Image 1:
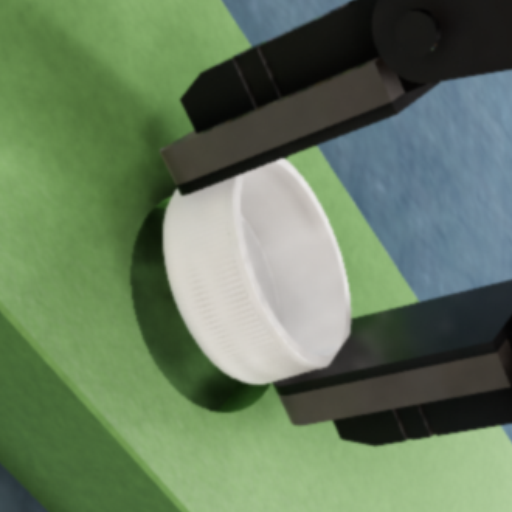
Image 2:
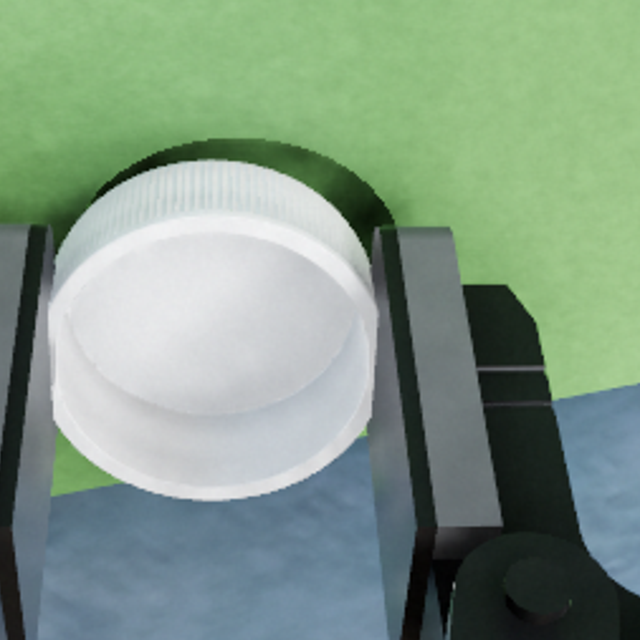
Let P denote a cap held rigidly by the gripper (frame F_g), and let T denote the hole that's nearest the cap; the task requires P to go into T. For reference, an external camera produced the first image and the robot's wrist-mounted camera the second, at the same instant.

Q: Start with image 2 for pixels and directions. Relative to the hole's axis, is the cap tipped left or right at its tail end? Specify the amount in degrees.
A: 0°
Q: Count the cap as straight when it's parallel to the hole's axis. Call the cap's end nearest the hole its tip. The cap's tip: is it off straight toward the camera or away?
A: Away, by 11°.
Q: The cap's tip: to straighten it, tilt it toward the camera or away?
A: Toward, by 11°.
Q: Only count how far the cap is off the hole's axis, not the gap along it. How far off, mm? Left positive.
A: 2.4 mm
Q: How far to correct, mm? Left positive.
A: -2.4 mm
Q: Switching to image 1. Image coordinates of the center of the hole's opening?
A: [212, 302]
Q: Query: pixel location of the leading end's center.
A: [219, 284]
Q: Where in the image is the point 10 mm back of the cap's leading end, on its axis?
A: [278, 263]
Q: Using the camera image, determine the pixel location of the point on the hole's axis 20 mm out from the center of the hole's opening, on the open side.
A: [319, 271]
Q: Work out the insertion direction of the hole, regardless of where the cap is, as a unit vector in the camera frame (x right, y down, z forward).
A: [-0.80, 0.19, 0.57]
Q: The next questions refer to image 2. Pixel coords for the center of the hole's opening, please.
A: [236, 266]
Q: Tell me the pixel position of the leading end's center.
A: [212, 289]
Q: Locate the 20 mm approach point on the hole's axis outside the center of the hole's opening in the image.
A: [238, 416]
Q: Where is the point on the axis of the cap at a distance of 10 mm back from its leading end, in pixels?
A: [212, 347]
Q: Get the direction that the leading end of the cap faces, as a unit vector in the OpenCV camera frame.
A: [-0.04, -0.55, 0.83]
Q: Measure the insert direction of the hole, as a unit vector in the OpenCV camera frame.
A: [-0.03, -0.70, 0.71]
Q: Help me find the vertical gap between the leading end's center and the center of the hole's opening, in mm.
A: 3.0 mm
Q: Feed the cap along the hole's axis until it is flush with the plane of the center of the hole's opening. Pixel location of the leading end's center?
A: [212, 269]
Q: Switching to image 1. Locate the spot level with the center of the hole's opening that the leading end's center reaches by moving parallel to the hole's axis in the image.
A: [204, 288]
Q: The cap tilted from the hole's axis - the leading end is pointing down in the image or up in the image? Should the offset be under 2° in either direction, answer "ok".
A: Down
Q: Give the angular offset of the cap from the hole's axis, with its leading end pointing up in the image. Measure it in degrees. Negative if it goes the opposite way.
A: -3
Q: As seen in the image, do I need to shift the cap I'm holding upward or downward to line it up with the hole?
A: downward
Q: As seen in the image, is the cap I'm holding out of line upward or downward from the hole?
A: upward
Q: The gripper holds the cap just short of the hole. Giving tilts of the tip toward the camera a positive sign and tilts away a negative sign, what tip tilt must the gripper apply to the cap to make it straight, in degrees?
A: -11°
